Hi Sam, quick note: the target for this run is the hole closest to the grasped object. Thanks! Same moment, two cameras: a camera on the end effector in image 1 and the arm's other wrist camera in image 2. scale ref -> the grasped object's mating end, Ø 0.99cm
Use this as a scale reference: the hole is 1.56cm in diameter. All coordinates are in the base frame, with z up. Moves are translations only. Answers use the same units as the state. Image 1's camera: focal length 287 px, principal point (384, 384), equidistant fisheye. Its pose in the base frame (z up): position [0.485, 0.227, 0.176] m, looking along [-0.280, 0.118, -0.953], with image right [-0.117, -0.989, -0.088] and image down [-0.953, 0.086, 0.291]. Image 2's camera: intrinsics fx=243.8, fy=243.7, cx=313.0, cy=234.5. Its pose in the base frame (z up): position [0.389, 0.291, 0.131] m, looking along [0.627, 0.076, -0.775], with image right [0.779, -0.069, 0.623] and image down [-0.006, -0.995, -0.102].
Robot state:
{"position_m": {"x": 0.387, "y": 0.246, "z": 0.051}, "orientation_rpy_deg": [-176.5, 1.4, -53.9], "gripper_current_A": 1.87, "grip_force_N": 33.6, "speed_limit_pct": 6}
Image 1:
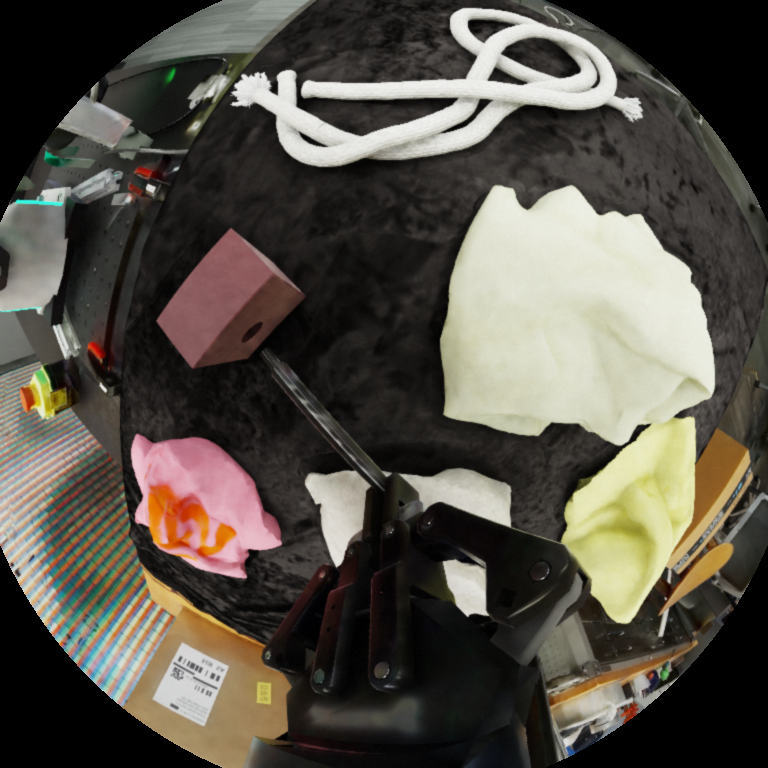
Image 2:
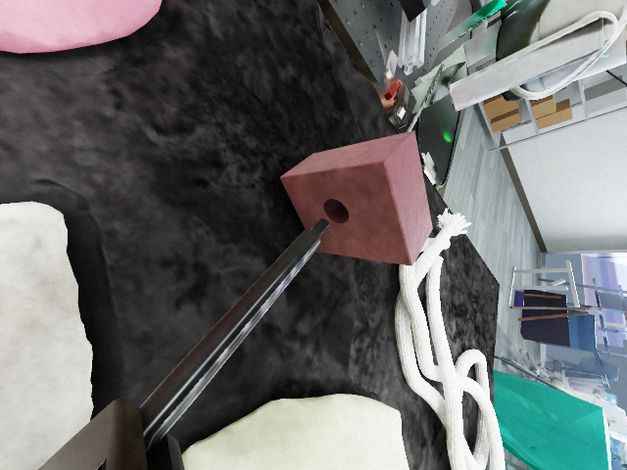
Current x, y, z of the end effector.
{"x": 0.387, "y": 0.246, "z": 0.051}
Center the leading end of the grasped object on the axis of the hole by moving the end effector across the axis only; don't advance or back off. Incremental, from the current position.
{"x": 0.001, "y": -0.001, "z": -0.002}
